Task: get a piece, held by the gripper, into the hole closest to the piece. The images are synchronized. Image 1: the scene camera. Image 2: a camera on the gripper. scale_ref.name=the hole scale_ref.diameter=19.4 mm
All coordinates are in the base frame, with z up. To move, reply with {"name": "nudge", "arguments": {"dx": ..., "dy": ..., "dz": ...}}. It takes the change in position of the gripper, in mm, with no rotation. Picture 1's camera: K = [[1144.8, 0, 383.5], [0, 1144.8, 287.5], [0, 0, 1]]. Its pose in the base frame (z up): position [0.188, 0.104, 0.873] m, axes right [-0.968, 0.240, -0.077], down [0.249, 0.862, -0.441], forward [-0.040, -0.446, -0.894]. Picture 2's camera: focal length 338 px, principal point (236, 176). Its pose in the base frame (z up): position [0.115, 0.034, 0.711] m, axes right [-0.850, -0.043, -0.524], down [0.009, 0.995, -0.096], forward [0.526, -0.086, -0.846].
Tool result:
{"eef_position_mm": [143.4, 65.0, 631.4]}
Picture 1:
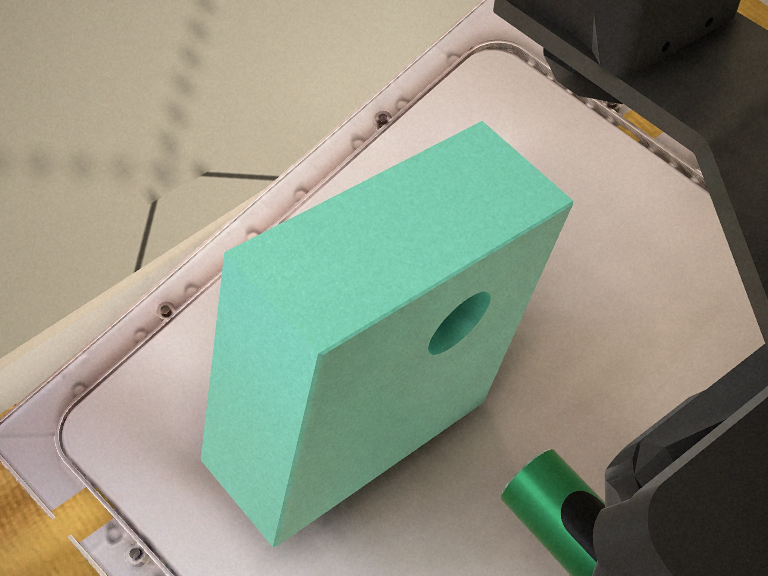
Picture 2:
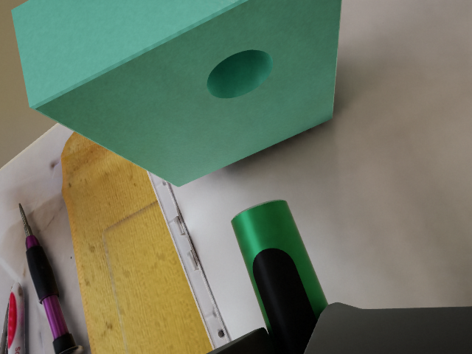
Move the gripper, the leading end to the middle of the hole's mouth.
{"name": "nudge", "arguments": {"dx": 4.6, "dy": -36.3, "dz": 4.6}}
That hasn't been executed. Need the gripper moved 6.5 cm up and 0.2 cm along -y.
{"name": "nudge", "arguments": {"dx": 0.0, "dy": -2.0, "dz": 65.0}}
